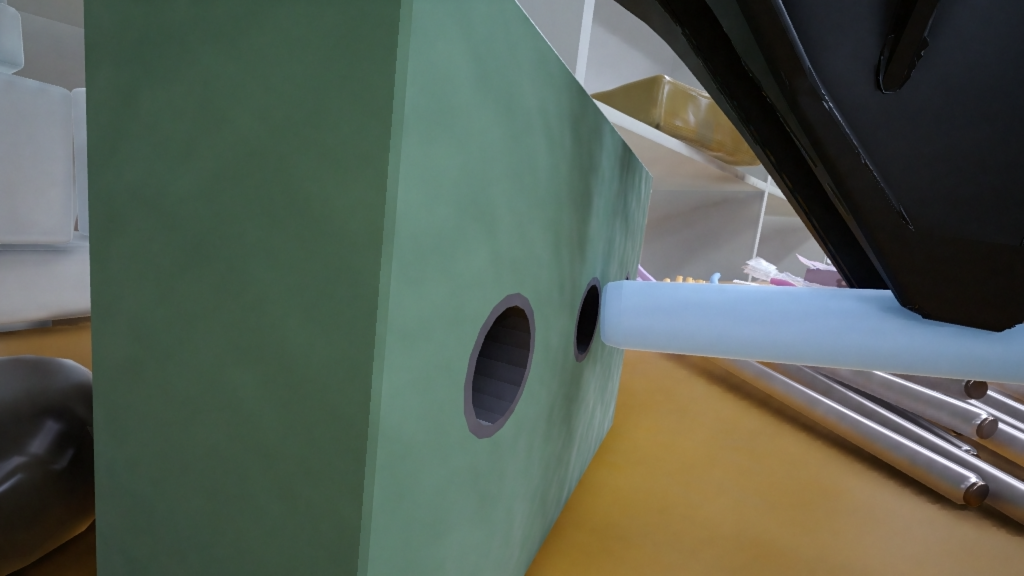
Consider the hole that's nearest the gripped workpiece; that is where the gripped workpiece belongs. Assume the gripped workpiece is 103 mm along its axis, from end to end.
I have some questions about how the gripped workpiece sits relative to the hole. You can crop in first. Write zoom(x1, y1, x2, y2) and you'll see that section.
zoom(480, 110, 900, 530)
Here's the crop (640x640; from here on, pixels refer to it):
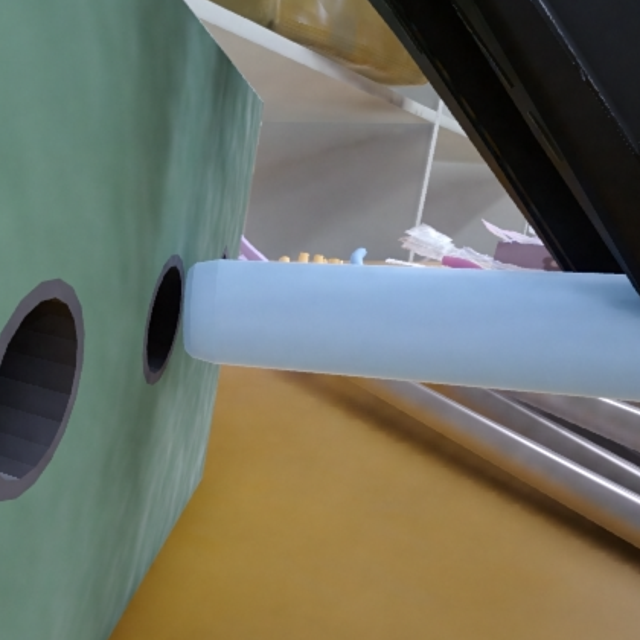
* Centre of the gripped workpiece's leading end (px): (187, 309)
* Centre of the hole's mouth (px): (165, 319)
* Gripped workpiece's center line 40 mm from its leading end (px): (571, 333)
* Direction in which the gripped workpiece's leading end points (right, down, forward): [-0.95, -0.05, 0.30]
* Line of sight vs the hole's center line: 76 deg
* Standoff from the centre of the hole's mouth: 2.4 mm
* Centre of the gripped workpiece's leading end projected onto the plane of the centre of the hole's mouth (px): (169, 305)

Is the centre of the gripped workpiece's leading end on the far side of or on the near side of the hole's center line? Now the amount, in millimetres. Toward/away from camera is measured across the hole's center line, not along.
Far side, 0.7 mm

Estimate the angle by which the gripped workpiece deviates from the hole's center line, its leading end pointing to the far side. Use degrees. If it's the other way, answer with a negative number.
-7

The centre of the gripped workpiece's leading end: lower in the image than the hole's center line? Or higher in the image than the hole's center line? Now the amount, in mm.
Higher, 1.8 mm

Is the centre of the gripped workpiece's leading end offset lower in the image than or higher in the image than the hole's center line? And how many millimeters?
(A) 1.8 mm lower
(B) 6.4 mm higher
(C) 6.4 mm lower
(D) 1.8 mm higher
D

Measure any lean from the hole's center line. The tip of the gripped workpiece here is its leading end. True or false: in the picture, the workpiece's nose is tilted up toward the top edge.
False

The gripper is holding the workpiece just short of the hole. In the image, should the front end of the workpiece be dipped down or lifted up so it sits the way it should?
up
